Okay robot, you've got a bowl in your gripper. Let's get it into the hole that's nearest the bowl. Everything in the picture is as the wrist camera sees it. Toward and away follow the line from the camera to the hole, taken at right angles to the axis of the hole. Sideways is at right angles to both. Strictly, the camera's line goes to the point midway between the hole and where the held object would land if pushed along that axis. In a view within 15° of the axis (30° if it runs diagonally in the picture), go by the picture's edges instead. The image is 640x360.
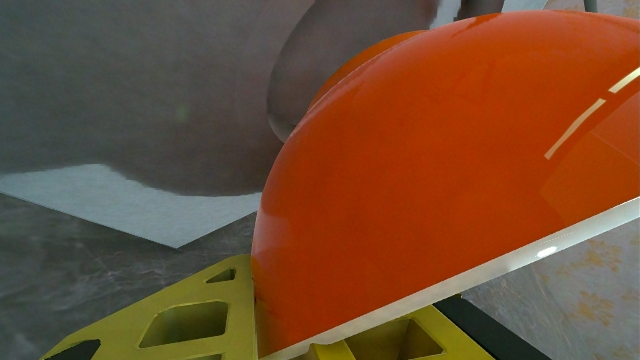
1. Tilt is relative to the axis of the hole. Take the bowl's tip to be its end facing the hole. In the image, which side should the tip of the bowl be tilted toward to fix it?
Left
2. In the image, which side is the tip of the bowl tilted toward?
Right
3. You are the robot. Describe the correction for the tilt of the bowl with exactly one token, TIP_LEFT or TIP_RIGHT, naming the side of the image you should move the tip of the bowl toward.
TIP_LEFT
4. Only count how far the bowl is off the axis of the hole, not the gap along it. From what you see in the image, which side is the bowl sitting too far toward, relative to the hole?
The left
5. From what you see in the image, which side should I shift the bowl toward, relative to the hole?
The right
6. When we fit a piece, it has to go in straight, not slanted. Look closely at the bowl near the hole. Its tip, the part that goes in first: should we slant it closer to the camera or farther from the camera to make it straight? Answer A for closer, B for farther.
A
